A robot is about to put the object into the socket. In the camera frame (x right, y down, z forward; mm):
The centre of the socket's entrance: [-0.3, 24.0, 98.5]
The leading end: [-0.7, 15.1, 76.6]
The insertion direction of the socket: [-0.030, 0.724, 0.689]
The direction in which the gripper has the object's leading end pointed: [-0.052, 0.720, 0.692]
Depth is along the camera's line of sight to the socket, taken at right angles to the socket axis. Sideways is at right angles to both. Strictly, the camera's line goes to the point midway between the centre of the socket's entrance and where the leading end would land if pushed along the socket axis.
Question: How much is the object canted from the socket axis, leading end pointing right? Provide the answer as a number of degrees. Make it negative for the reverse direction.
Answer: -1

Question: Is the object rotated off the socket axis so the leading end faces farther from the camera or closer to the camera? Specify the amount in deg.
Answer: 0 deg

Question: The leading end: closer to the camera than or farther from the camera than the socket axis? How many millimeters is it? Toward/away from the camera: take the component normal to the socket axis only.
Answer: closer, 9.8 mm

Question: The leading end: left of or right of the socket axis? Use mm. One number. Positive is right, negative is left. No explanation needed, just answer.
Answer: -0.7
